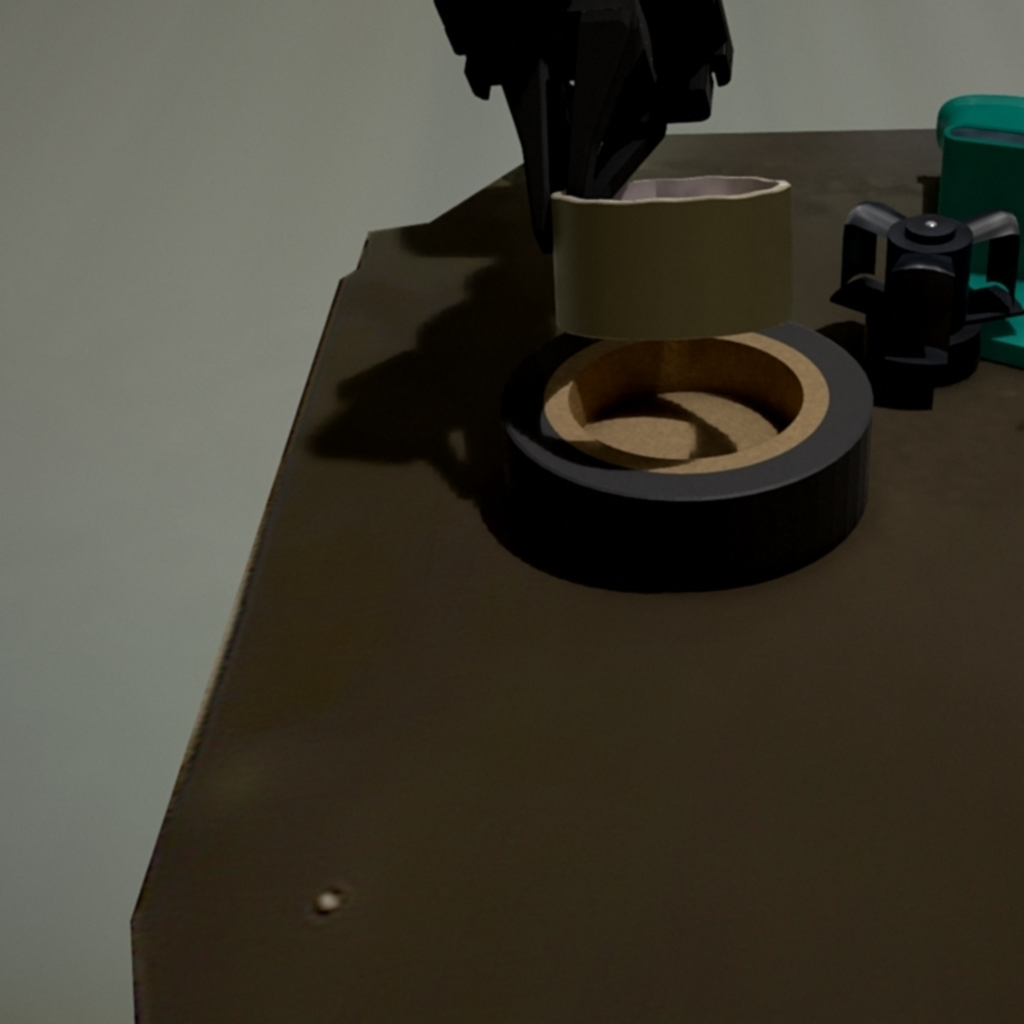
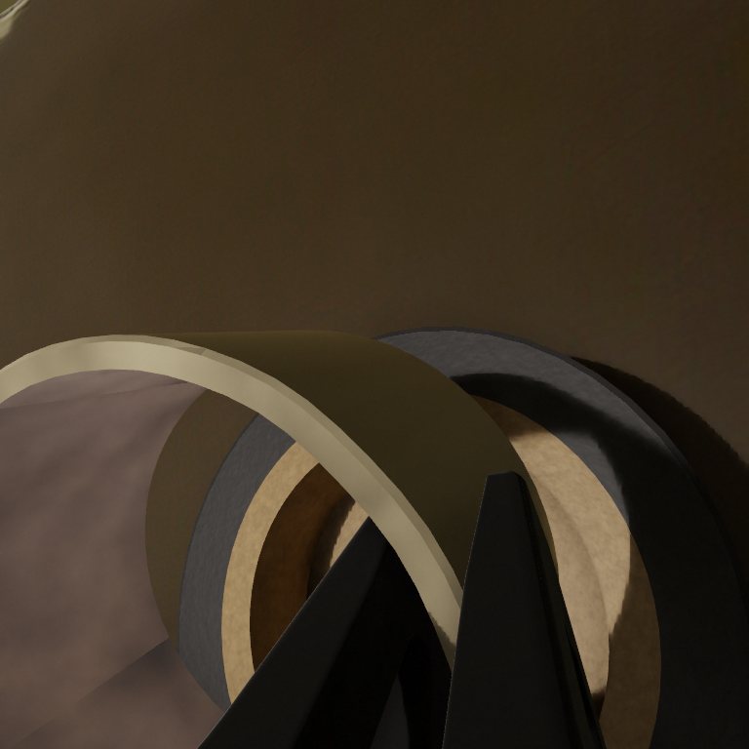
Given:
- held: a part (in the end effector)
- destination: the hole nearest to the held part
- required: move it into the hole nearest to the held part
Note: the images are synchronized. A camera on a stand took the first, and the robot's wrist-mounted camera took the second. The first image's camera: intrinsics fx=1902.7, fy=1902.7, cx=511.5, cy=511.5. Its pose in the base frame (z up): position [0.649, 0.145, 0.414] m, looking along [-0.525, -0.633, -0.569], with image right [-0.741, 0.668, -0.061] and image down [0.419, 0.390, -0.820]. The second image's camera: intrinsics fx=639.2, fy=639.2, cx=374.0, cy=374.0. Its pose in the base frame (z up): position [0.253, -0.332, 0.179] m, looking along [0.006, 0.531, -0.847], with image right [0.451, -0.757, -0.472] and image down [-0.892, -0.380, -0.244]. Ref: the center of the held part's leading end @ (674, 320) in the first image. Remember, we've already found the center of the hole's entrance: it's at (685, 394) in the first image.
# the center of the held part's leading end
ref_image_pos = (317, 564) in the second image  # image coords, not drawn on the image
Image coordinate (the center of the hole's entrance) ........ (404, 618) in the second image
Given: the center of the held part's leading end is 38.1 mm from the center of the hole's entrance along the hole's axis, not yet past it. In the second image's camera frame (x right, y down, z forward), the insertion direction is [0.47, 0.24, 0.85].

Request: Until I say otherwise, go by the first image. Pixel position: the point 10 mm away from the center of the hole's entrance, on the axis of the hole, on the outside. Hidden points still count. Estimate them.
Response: (685, 371)
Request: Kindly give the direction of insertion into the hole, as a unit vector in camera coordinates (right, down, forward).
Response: [0.06, 0.82, 0.57]
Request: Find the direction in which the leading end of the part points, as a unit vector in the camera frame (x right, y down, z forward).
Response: [0.05, 0.97, 0.25]
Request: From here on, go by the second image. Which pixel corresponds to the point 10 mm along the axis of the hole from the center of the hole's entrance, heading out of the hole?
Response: (383, 621)
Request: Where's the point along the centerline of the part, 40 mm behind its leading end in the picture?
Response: (172, 680)
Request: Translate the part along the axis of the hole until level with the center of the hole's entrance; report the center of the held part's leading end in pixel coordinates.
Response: (407, 563)
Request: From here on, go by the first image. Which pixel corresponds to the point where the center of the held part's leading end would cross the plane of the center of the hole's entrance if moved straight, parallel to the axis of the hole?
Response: (675, 410)
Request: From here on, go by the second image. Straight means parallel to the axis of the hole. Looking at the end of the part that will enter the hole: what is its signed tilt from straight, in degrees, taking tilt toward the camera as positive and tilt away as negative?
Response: -4°
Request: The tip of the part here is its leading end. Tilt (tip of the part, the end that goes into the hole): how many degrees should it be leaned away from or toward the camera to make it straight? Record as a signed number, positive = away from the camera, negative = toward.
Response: -4°
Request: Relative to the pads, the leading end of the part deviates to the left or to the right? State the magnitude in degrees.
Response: right, 1°
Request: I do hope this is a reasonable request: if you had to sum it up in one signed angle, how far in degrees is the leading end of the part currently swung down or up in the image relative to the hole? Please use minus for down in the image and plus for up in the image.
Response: +20°
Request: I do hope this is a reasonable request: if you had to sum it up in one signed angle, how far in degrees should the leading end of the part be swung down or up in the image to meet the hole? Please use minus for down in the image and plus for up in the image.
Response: -20°
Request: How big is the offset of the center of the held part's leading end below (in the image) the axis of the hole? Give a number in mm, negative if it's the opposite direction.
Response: -11.7
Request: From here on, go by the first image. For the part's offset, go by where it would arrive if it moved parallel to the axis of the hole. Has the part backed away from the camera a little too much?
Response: No
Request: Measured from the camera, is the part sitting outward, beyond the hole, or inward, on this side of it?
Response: Inward
